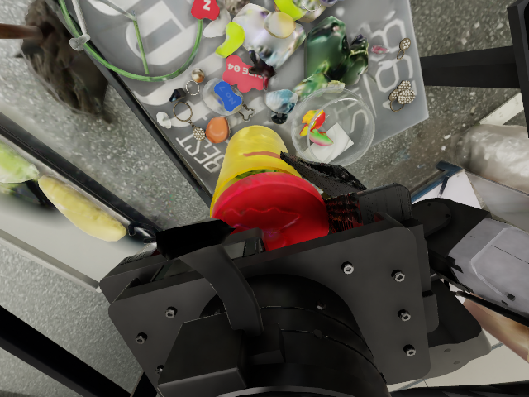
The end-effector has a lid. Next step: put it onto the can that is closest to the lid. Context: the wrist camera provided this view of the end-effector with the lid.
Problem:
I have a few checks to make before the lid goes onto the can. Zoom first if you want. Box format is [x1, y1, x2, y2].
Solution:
[180, 120, 400, 340]
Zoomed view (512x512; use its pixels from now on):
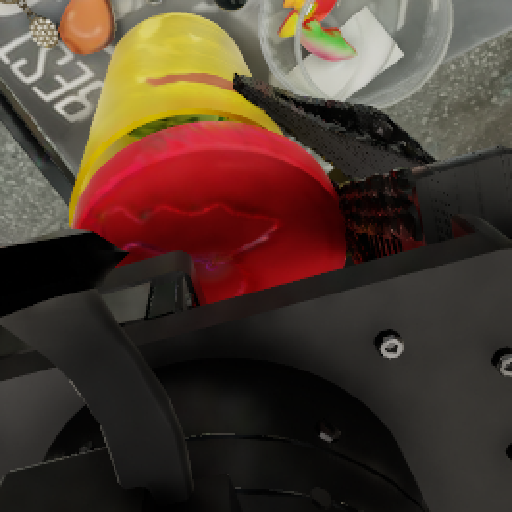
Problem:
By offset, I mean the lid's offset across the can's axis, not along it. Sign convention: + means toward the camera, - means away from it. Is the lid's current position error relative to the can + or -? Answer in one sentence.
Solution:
The error is -.
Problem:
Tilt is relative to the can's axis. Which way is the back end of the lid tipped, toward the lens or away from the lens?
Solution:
Away from the lens
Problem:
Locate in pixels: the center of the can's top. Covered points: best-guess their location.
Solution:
(191, 223)
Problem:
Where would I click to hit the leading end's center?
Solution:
(207, 238)
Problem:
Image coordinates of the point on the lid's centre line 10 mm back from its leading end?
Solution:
(210, 259)
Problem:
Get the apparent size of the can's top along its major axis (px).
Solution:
242
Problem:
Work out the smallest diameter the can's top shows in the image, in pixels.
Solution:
207
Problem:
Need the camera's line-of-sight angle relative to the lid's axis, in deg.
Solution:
42
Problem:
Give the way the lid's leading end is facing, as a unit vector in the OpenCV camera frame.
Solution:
[-0.09, -0.57, 0.81]
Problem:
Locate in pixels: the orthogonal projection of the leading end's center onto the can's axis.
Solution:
(193, 236)
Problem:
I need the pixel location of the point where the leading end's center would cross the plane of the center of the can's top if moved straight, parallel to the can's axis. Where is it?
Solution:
(204, 224)
